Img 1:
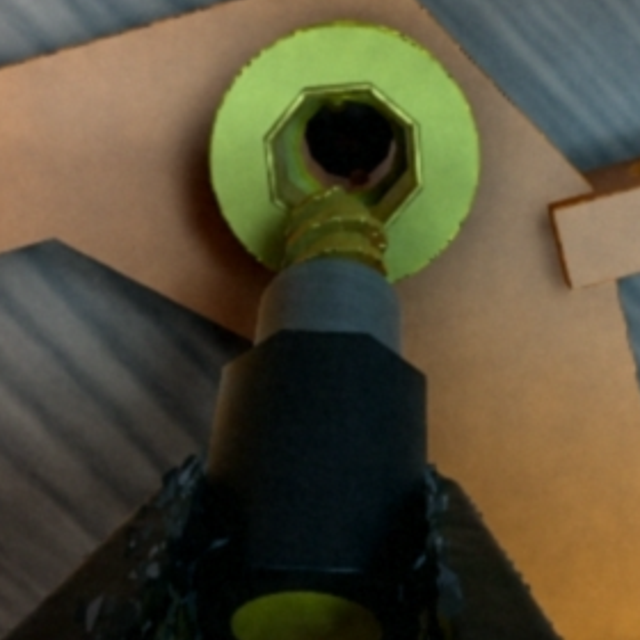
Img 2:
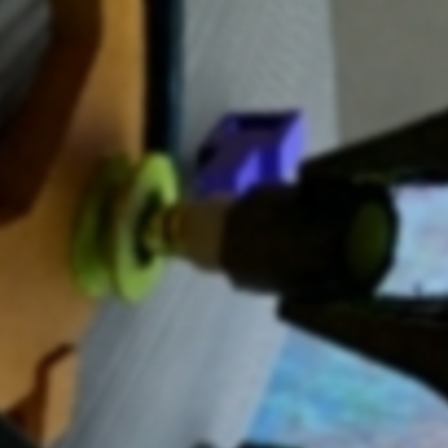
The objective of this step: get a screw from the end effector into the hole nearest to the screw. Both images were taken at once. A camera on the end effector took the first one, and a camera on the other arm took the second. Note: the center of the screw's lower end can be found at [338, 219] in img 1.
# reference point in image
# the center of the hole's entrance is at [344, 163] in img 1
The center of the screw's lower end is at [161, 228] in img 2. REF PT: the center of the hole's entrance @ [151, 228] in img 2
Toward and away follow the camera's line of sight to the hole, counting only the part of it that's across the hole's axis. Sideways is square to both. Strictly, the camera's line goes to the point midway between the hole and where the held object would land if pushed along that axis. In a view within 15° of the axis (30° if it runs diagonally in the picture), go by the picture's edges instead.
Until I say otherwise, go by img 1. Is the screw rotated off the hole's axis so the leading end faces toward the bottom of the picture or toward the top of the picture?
up
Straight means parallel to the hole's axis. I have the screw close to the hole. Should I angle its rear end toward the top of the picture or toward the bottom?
Top
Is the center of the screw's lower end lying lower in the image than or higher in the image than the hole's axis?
lower
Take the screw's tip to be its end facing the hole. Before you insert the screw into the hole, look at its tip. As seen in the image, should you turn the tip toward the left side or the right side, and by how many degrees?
The left side, 2 degrees
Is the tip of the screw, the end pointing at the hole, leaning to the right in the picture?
Yes
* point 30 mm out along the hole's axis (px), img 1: [336, 213]
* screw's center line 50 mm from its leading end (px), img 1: [309, 592]
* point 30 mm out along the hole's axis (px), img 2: [281, 239]
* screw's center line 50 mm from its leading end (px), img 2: [351, 241]
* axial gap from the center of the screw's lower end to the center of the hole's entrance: 4.6 mm
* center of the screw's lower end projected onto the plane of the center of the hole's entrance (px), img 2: [142, 226]
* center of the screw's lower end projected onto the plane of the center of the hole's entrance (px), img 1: [339, 211]
